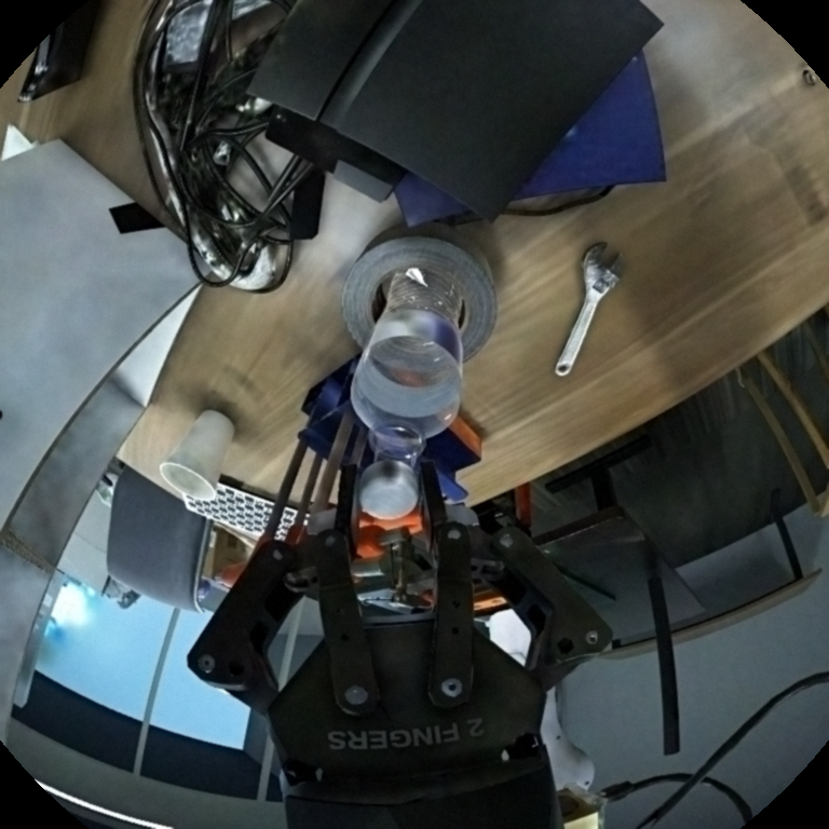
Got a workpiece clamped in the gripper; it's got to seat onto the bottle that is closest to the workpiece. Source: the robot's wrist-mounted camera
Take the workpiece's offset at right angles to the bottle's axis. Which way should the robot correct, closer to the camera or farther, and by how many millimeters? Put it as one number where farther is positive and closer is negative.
+3.3 mm

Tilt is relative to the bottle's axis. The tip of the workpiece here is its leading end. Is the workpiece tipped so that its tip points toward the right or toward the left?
Its tip points toward the left.

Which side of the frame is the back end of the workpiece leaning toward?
Right

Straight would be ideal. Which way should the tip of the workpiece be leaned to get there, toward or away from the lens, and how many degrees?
Toward the lens, 16°

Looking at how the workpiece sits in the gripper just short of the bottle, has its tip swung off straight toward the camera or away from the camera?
Its tip has swung 16° away from the camera.

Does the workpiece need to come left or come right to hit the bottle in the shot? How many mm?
Right, 1.2 mm

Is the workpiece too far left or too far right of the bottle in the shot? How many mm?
Left, 1.2 mm

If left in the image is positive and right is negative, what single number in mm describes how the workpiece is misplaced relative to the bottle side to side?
+1.2 mm
